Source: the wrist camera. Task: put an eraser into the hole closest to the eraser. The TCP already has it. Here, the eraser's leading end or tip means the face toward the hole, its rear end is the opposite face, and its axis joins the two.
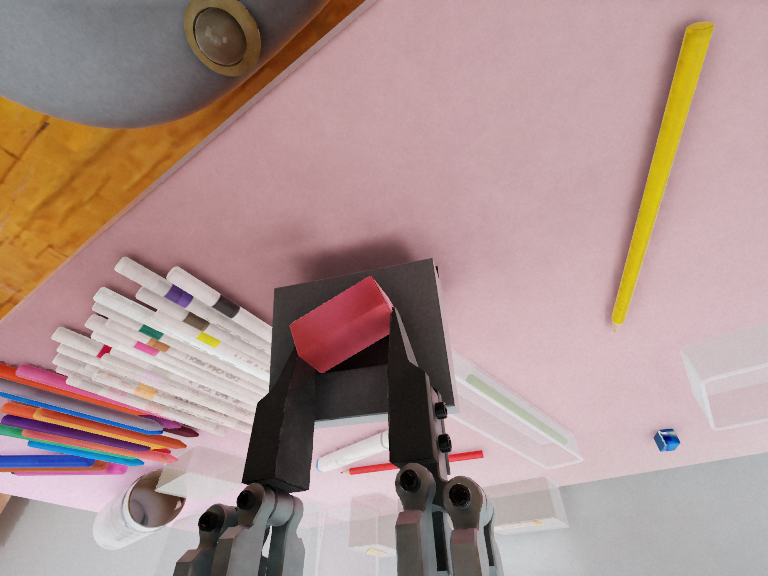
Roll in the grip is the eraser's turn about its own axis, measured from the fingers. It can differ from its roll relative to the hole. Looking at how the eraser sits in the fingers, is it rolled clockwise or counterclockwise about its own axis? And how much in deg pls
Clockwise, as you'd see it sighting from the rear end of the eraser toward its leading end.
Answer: 20 degrees counterclockwise
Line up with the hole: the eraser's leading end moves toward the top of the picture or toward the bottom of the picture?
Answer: down
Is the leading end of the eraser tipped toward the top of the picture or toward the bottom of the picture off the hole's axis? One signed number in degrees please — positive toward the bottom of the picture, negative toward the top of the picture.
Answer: 8
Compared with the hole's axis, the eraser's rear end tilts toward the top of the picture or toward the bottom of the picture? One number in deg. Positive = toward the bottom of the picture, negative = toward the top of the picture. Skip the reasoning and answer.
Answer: -8
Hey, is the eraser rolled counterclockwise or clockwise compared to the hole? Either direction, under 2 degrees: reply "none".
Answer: counterclockwise
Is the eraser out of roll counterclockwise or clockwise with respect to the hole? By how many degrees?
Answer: 22 degrees counterclockwise
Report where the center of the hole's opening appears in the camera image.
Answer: (354, 345)
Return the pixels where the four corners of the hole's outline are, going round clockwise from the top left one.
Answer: (307, 330), (402, 314), (407, 361), (307, 375)
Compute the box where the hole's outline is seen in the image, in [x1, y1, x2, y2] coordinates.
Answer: [307, 314, 407, 375]
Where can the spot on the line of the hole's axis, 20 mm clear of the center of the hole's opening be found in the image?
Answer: (338, 331)
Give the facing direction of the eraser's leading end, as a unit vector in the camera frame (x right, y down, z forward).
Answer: [0.37, 0.50, 0.78]
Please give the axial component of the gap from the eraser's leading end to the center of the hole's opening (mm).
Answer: 6.7
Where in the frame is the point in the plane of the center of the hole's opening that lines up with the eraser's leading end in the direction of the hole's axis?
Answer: (361, 340)
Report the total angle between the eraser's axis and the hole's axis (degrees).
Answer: 11
